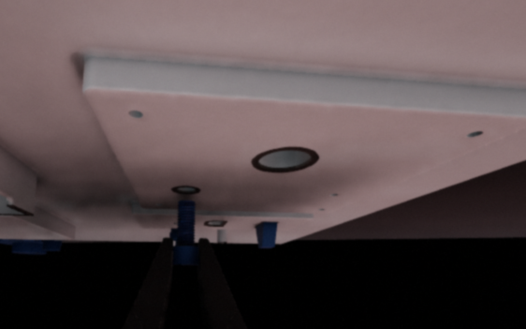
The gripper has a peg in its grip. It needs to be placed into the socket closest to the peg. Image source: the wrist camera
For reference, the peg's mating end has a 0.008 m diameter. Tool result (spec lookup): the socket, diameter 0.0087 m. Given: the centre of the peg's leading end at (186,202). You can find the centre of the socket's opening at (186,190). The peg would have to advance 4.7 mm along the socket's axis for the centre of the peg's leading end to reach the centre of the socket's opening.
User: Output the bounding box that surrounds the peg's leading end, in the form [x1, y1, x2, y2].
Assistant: [177, 200, 195, 204]
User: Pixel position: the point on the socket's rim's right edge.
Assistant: (196,190)
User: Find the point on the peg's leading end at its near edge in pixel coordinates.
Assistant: (186,200)
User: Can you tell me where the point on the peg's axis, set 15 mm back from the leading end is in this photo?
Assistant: (186,235)
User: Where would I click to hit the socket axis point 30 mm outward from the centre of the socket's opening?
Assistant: (184,257)
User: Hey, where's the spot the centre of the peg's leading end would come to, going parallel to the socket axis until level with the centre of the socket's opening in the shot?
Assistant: (186,192)
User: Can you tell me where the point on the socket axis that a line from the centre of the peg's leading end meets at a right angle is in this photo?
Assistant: (185,200)
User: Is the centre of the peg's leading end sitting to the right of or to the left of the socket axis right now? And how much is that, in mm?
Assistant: 0 mm
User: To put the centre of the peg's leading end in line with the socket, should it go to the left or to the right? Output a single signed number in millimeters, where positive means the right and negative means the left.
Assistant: 0
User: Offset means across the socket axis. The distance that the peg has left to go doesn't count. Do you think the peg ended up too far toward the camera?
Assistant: No
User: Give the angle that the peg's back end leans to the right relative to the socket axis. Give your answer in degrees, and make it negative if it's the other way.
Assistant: 0
